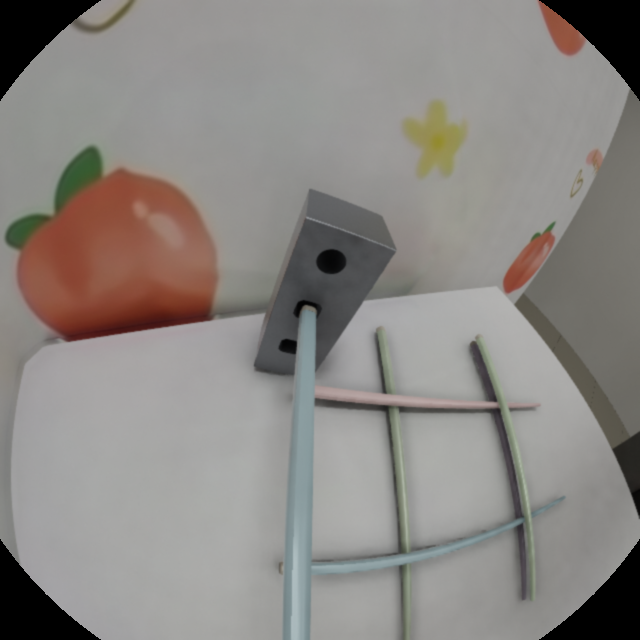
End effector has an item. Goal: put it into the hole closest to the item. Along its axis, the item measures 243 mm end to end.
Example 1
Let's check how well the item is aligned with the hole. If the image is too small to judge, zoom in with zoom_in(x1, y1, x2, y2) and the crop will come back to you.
zoom_in(260, 270, 370, 380)
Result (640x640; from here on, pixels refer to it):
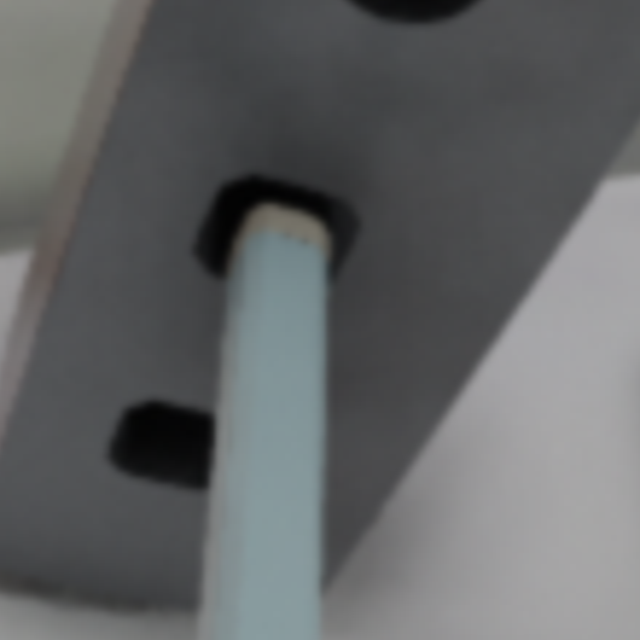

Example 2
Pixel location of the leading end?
(280, 237)

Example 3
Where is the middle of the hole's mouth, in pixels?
(276, 238)

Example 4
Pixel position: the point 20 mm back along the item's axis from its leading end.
(270, 400)

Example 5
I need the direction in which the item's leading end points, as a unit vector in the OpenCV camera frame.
[0.00, -0.60, 0.80]

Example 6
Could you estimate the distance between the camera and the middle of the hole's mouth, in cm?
13.1 cm

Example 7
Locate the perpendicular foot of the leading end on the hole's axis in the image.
(273, 279)

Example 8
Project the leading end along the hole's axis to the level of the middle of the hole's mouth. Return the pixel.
(282, 197)

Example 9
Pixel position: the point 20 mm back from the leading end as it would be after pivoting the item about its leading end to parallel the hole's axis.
(268, 434)

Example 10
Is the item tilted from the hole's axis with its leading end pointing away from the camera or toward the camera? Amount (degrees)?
Away, 10 deg

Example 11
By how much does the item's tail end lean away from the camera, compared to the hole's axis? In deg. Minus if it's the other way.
-10

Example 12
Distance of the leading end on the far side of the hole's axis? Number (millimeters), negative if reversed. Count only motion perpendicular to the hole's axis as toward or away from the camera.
-4.8

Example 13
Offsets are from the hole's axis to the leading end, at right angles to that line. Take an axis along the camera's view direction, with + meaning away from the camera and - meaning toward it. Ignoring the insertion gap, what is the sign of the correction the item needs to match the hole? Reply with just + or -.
+
